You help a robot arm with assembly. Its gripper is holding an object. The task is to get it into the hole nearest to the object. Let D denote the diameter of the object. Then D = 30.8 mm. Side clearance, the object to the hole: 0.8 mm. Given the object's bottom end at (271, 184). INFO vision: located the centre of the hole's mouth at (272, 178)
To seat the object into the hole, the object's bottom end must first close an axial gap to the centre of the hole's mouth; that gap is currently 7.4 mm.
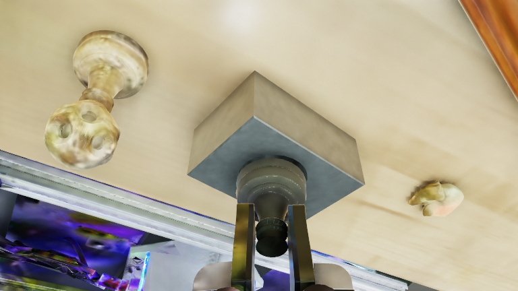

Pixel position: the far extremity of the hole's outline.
(272, 199)

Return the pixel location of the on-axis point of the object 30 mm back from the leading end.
(271, 237)

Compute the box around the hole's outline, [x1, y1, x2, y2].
[237, 154, 307, 199]

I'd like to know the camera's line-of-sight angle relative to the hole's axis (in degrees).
51°

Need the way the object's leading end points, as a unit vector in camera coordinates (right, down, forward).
[0.01, -0.61, 0.79]

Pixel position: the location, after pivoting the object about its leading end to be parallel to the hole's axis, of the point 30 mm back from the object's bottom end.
(272, 244)

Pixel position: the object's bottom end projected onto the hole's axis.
(272, 191)

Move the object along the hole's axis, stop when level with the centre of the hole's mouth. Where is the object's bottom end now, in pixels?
(270, 171)

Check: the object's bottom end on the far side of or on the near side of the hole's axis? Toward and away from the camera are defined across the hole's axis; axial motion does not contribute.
near side

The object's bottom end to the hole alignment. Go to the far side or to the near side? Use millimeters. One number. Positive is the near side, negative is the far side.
-4.6

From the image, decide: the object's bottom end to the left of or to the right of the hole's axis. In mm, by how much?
left, 0.6 mm

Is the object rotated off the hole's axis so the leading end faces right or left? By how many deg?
0°

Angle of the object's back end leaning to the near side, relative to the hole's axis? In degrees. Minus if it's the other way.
+9

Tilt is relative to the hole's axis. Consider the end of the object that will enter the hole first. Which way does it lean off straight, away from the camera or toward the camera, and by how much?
Away from the camera, 9°

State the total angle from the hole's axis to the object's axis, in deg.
9°
